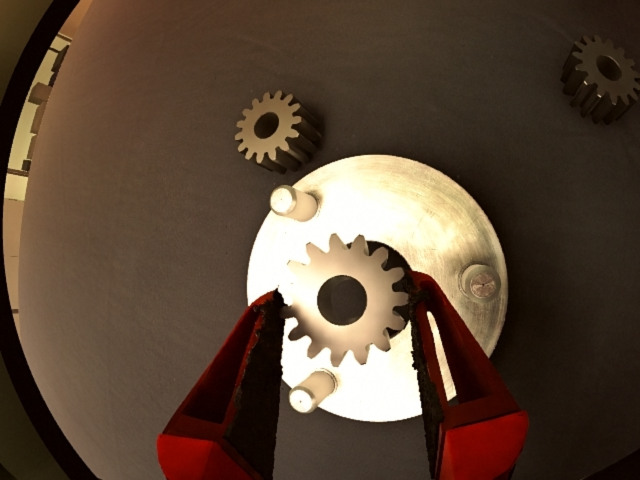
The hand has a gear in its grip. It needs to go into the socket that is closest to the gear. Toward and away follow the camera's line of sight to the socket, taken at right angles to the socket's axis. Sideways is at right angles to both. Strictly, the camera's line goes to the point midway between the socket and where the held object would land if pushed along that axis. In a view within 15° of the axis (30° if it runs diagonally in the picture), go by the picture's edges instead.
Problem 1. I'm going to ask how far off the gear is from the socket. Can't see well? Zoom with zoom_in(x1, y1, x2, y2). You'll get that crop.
zoom_in(240, 160, 470, 390)
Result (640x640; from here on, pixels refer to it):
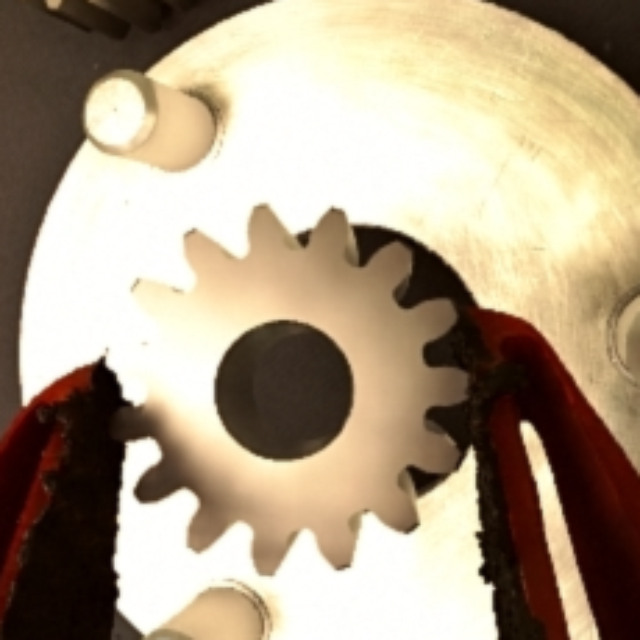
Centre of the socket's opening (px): (345, 370)
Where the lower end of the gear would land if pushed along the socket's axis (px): (360, 365)
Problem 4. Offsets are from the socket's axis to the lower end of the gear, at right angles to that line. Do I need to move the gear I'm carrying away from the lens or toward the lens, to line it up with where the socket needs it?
I need to move it away from the lens.
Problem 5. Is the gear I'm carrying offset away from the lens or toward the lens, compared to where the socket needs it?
It's offset toward the lens.
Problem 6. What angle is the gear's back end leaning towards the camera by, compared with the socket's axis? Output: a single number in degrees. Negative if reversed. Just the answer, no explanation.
13
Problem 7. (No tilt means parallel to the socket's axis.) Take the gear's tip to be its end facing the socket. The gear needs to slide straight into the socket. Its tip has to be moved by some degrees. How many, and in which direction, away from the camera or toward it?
13 degrees, toward the camera.
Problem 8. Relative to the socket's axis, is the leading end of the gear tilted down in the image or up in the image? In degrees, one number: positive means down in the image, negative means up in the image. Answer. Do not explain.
1
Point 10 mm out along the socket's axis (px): (330, 376)
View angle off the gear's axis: 6°
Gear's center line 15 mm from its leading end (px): (294, 388)
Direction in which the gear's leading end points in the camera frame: [0.20, 0.16, 0.97]
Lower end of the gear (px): (306, 386)
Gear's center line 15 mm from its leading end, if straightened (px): (270, 399)
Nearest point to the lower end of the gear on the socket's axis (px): (288, 392)
